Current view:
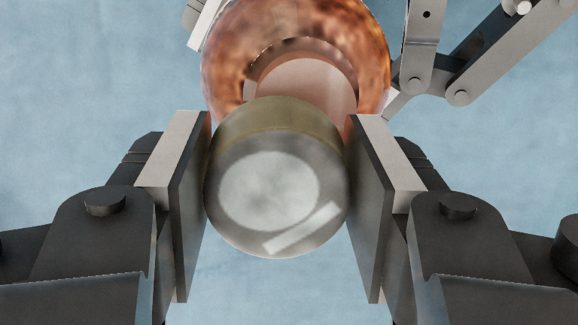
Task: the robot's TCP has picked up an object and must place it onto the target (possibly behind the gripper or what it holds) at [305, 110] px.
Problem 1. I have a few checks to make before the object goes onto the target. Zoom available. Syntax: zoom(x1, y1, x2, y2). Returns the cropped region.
zoom(130, 0, 450, 320)
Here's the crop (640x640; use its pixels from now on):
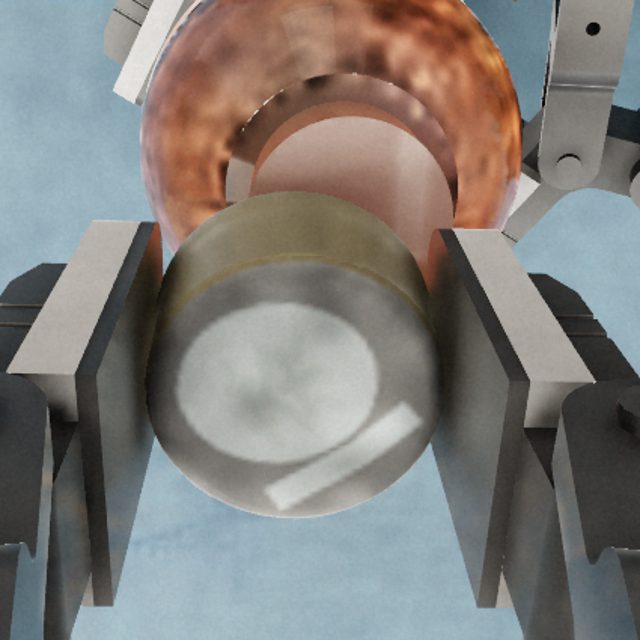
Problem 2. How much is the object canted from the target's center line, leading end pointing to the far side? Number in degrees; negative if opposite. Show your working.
If it were straight, the object would be seen about 19° from end-on
It's seen about 25° from end-on
Its back end leans 25 - 19 = 6° to the far side, so its leading end points to the near side
Answer: -6
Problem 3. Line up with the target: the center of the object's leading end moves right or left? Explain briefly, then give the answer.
Leading end at (293,321), target at (349,222)
Gap along the axis ≈ 10.0 mm
Pushed straight on, it lands at (292,295)
Its miss has a component of 66.5 px left
Scale that way ≈ 8.21 px/mm
Offset = 66.5 / 8.21 = 8.1 mm
Answer: right
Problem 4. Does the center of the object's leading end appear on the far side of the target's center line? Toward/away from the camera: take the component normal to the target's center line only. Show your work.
Leading end at (293,321), target at (349,222)
Gap along the axis ≈ 10.0 mm
Pushed straight on, it lands at (292,295)
Its miss has a component of 64.5 px to the far side
Scale that way ≈ 7.94 px/mm
Offset = 64.5 / 7.94 = 8.1 mm
Answer: yes
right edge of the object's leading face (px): (428,302)
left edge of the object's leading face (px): (159,339)
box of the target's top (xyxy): [244, 115, 453, 320]
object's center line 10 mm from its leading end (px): (295,362)
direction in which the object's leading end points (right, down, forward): [-0.04, -0.43, 0.90]
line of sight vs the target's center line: 14°
